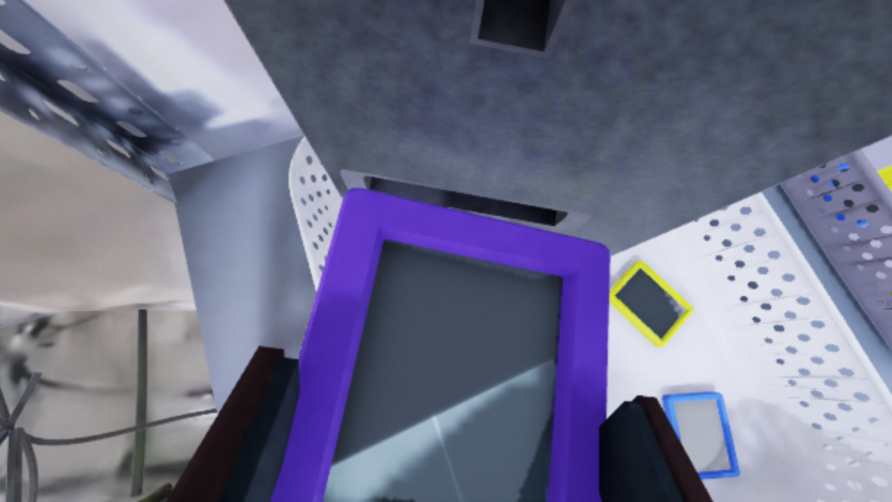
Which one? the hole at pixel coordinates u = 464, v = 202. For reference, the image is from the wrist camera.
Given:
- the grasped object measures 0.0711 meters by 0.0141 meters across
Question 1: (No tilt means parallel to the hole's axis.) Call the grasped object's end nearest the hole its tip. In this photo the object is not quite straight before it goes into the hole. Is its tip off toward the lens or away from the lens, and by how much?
Away from the lens, 3°

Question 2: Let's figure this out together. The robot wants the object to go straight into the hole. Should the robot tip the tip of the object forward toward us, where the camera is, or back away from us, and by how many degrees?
Forward toward us, 3 degrees.

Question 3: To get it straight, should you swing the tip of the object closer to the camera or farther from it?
closer

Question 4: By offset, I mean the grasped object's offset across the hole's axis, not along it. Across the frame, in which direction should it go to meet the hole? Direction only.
left

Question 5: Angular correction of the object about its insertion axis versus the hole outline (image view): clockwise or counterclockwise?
counterclockwise

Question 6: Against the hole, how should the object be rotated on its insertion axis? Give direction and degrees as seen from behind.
Anticlockwise 7°

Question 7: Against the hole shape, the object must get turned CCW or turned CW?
CCW

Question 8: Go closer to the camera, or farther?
Farther.

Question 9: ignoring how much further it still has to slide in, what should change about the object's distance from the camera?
make it farther
